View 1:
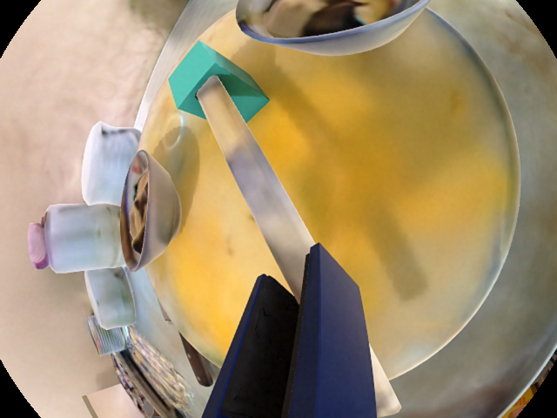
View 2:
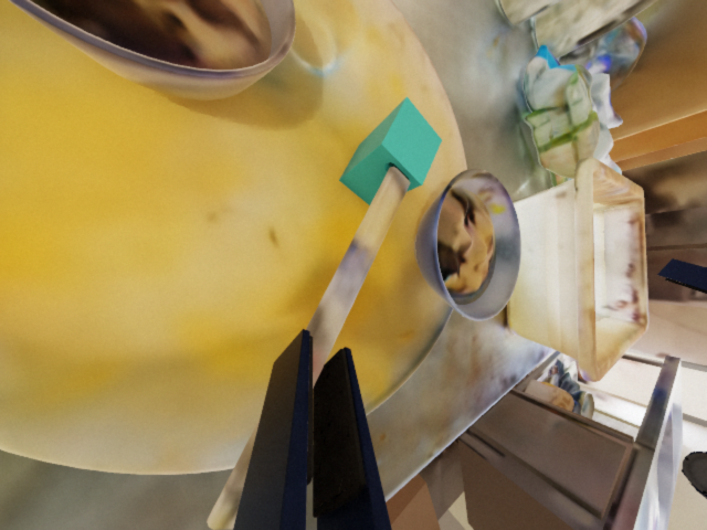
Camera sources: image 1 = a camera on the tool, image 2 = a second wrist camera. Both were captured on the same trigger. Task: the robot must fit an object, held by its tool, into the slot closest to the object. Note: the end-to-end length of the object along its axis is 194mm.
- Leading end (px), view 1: (207, 86)
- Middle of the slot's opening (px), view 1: (207, 88)
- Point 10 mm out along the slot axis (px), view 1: (212, 96)
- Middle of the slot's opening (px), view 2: (396, 174)
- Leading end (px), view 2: (399, 176)
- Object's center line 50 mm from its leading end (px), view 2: (367, 240)
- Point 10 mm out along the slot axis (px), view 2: (391, 185)
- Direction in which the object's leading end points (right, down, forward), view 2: [0.43, -0.87, 0.24]
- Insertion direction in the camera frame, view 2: [0.42, -0.87, 0.24]
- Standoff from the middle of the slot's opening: 1.9 mm
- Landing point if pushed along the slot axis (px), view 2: (400, 174)
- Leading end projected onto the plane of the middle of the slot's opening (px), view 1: (206, 85)
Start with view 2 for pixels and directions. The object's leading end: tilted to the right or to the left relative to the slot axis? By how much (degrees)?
Right, 0.6 degrees
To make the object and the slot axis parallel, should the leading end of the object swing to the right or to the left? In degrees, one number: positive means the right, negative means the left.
-0.6
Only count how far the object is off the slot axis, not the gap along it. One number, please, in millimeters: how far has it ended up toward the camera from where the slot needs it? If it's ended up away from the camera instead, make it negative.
+1.3 mm
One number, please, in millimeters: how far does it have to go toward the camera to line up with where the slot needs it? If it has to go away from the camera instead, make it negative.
-1.3 mm
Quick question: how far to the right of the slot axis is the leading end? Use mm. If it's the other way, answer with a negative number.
2.3
